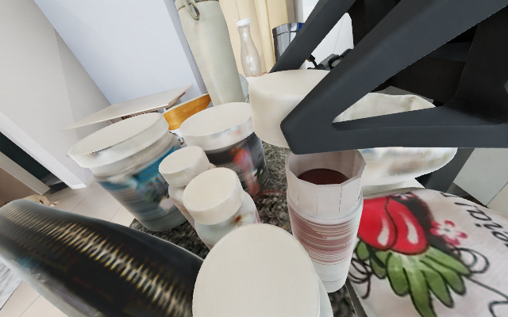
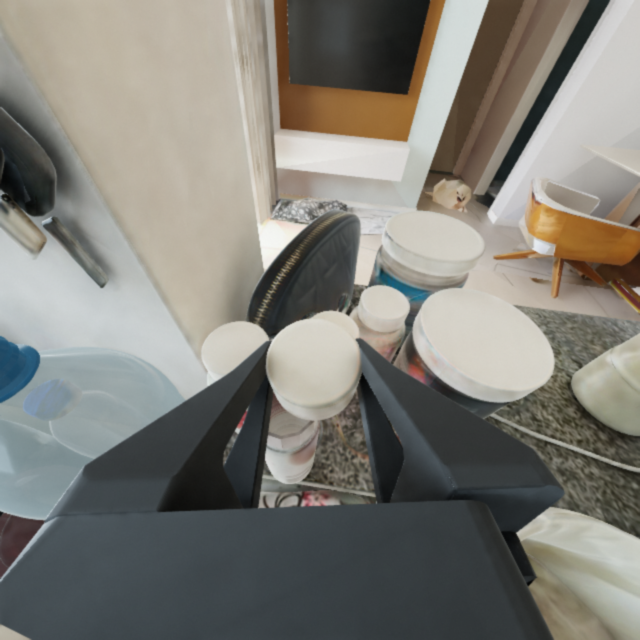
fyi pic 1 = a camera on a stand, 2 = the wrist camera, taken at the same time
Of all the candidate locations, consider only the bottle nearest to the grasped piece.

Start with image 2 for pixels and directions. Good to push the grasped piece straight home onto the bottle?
No. Tilt the grasped piece's top 3 deg right and 7 deg away from the camera, pivoting on its lower end. Shift the grasped piece 15 mm left and 6 mm toward the camera. Then guide it straight on.
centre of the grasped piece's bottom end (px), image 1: [294, 126]
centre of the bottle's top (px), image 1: [321, 160]
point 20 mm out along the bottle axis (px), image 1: [322, 120]
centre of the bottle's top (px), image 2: [285, 402]
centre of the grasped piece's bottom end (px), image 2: [314, 377]
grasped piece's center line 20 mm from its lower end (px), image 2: [314, 359]
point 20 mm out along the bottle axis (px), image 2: [282, 383]
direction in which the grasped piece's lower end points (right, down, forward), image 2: [0.00, 0.56, 0.83]
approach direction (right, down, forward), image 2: [-0.06, 0.65, 0.75]
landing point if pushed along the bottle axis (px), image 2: [313, 389]
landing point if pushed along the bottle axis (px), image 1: [296, 148]
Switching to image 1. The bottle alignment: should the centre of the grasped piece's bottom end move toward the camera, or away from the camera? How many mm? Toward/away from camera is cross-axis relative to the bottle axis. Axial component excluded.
toward, 11 mm
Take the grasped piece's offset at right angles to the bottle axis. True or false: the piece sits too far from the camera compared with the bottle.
True
